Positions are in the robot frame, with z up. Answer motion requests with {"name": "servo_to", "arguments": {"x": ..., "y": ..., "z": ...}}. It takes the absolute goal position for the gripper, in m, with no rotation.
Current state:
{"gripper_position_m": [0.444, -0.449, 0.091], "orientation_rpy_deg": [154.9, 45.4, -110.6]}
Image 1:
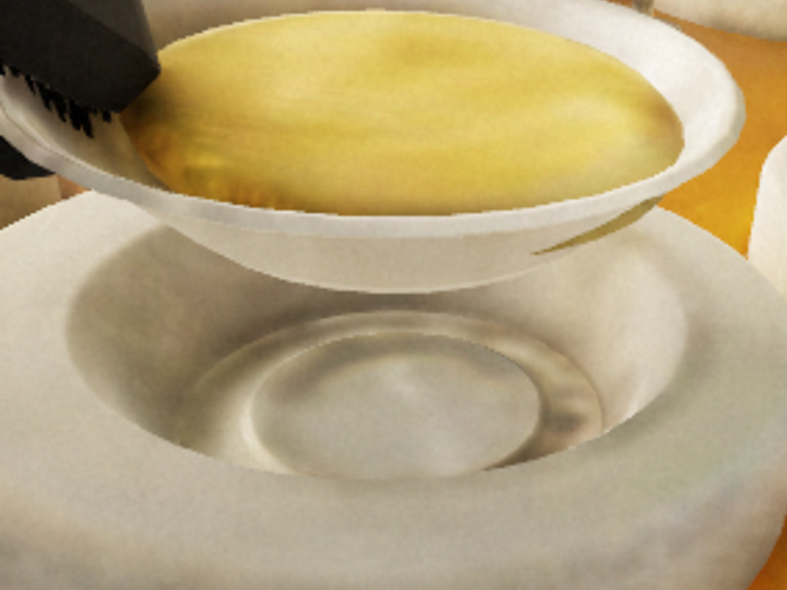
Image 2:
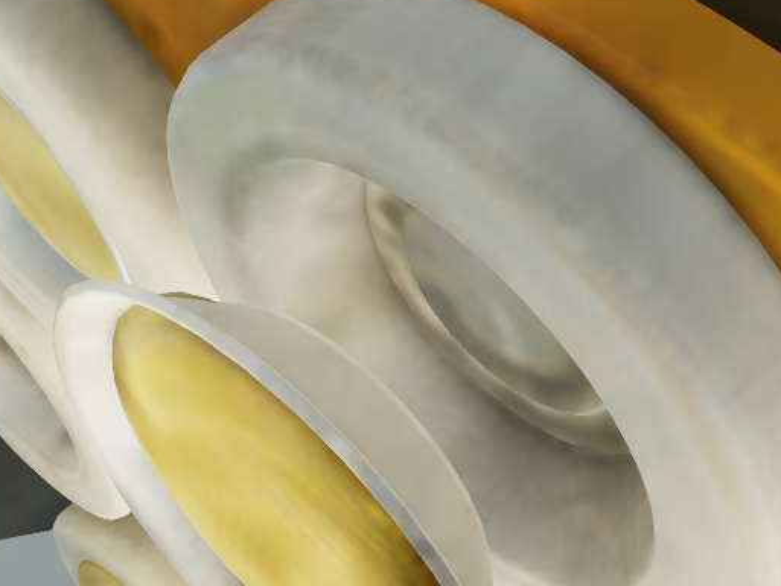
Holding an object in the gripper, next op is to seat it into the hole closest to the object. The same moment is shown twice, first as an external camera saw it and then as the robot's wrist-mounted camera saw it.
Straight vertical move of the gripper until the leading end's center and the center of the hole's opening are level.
{"name": "servo_to", "arguments": {"x": 0.444, "y": -0.449, "z": 0.076}}

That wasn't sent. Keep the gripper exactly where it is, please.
{"name": "servo_to", "arguments": {"x": 0.444, "y": -0.449, "z": 0.091}}
